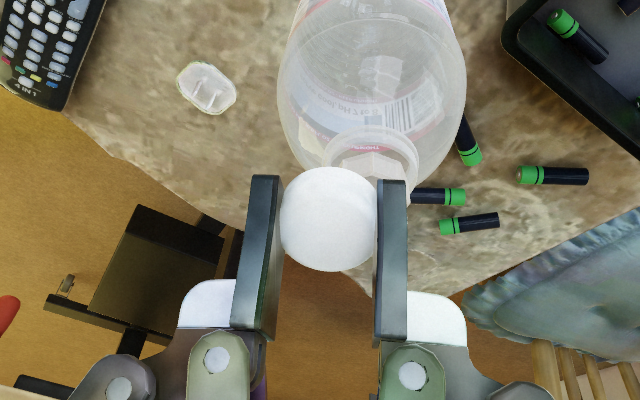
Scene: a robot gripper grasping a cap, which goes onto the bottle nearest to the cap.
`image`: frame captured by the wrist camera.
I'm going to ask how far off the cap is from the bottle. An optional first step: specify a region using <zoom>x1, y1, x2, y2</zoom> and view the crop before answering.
<zoom>230, 100, 470, 340</zoom>
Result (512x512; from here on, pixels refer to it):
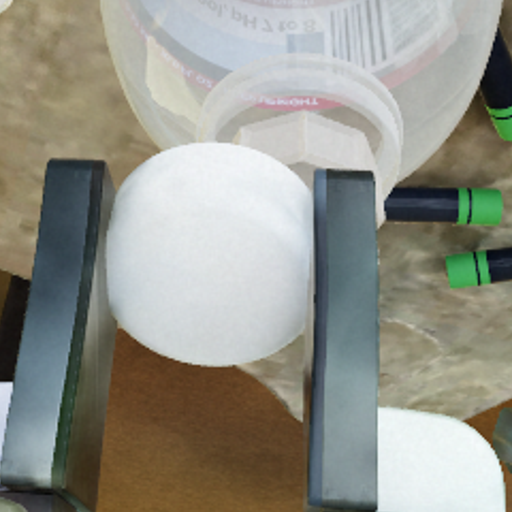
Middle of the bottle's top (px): (297, 215)
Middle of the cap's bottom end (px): (215, 234)
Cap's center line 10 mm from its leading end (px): (209, 284)
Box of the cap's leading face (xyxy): [109, 141, 323, 317]
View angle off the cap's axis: 36°
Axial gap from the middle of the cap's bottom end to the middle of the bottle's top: 3.1 mm
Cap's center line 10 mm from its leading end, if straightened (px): (210, 296)
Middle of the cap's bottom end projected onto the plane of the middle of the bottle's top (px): (216, 217)
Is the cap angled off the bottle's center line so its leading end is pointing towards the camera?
No
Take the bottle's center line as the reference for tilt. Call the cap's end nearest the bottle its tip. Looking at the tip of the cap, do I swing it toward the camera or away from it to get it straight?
Toward
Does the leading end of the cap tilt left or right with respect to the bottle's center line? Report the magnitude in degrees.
Right, 1°
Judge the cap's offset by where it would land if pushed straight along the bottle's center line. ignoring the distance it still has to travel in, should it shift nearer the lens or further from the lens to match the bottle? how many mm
nearer the lens, 0.8 mm
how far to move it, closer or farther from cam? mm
closer, 0.8 mm
